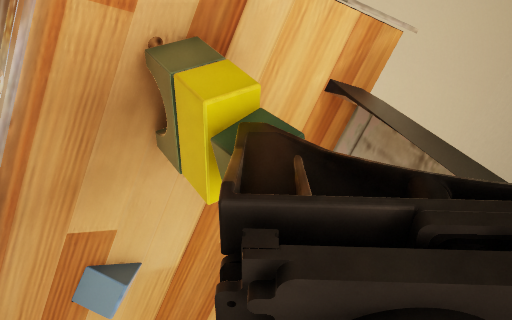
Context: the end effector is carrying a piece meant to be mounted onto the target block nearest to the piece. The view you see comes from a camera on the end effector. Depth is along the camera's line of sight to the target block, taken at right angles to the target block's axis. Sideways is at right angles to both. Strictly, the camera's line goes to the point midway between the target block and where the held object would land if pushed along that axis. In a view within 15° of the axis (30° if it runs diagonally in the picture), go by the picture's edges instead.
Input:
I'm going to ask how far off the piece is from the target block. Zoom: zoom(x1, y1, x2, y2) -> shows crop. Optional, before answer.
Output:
zoom(110, 0, 350, 240)
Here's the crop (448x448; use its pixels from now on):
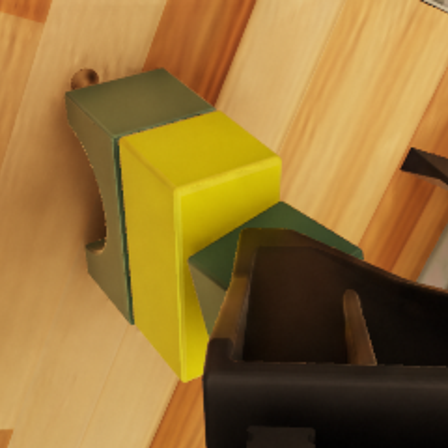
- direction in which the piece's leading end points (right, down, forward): [-0.63, -0.46, 0.63]
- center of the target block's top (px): [230, 278]
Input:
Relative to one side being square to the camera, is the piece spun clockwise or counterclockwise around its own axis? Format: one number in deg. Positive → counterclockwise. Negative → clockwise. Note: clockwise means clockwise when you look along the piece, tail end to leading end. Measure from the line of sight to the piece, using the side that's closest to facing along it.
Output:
-30
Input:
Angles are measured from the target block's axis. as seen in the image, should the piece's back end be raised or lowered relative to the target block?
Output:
it should be lowered.
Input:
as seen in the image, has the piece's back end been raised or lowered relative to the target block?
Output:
it's been raised.
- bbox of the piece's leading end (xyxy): [183, 197, 296, 345]
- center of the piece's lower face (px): [244, 272]
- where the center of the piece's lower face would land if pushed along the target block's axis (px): [239, 268]
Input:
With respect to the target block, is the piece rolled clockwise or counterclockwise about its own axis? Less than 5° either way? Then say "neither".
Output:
counterclockwise
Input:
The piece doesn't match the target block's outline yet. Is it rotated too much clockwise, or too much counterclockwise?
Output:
It's rotated too much counterclockwise.
